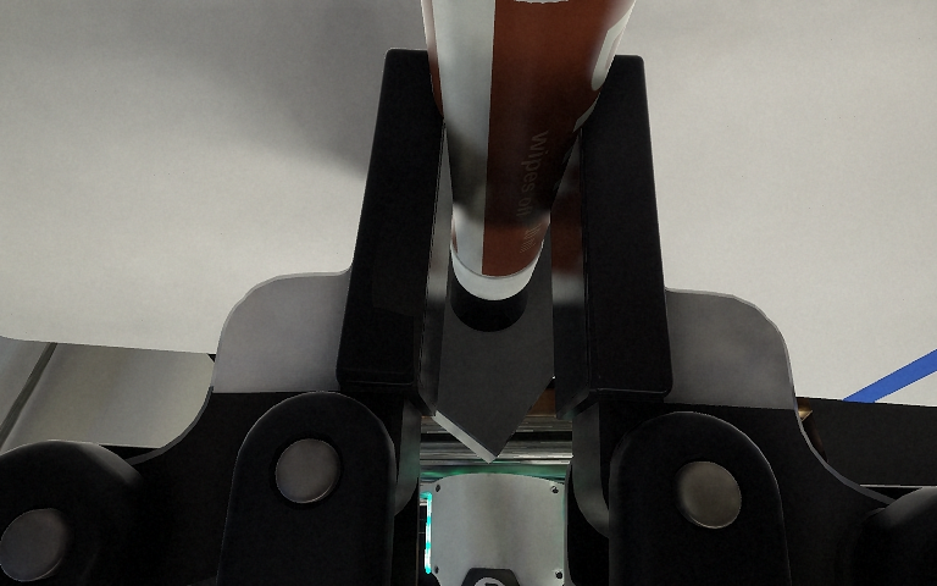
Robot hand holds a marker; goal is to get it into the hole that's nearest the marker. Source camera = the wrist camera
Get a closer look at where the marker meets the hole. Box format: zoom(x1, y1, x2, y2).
zoom(250, 70, 720, 540)
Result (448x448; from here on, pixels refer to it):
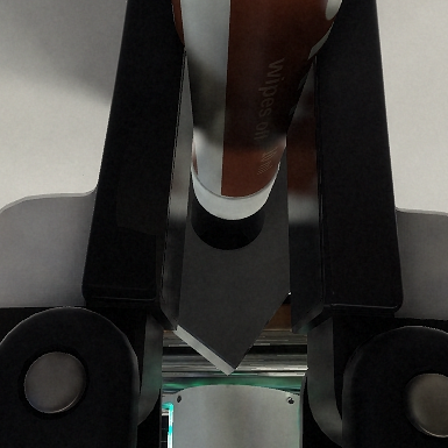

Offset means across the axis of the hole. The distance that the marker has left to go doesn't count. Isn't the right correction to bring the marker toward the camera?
Yes

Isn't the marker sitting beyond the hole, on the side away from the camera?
Yes

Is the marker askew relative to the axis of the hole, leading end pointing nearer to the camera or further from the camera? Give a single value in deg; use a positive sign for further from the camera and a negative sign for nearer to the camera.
6

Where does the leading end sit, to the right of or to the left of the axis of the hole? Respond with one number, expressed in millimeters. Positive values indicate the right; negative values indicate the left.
0.3

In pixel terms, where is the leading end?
[232, 182]

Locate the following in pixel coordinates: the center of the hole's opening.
[227, 213]

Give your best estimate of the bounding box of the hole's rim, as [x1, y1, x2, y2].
[190, 179, 265, 249]

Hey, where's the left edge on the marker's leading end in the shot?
[193, 178]

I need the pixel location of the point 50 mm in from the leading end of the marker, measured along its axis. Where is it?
[245, 70]

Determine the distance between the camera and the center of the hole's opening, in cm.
12.3 cm

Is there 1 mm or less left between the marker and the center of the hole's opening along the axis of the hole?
no

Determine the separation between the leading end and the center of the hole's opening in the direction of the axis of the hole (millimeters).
11.7 mm

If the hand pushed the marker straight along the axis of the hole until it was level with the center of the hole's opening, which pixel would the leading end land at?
[229, 200]

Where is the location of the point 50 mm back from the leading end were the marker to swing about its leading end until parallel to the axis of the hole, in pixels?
[248, 36]
